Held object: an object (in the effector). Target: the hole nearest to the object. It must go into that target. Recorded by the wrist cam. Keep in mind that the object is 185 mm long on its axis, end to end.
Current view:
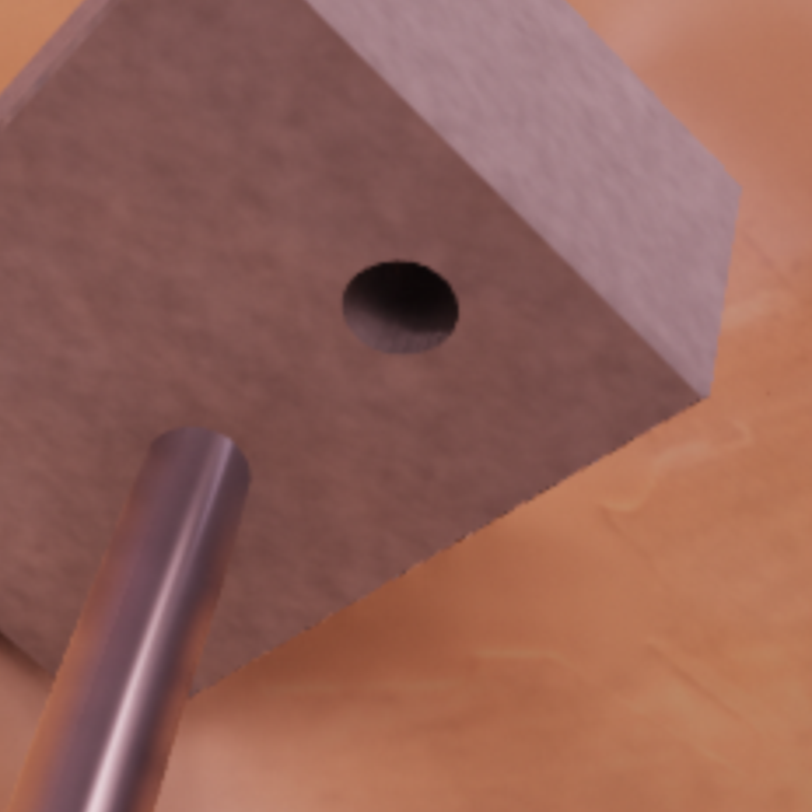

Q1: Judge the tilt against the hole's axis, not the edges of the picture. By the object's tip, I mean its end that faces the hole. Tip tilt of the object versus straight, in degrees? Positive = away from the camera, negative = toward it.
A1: +4°

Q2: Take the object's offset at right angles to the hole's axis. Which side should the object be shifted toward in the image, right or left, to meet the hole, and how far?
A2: Right, 9.4 mm

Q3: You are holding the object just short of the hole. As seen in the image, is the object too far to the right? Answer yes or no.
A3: No

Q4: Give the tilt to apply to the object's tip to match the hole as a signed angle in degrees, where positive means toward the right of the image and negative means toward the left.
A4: +5°
